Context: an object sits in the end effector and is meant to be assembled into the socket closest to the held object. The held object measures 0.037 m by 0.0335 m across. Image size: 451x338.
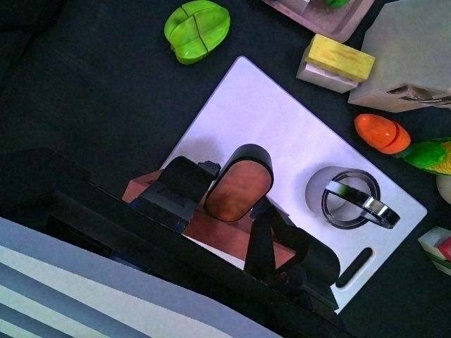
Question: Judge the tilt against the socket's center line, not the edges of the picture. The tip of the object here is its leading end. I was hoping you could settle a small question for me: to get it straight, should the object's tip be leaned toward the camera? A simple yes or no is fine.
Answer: Yes

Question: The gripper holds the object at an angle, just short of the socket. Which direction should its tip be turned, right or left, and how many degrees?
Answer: Right, 10 degrees

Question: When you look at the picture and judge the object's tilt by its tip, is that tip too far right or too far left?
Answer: The tip is too far left.

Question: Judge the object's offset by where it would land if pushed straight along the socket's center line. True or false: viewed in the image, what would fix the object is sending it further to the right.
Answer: True

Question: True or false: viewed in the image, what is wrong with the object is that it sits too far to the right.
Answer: False

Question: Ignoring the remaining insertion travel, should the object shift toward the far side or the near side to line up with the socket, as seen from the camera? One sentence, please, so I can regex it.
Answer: It should shift toward the far side.

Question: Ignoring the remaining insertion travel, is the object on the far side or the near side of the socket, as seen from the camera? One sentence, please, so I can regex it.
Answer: It is on the near side.
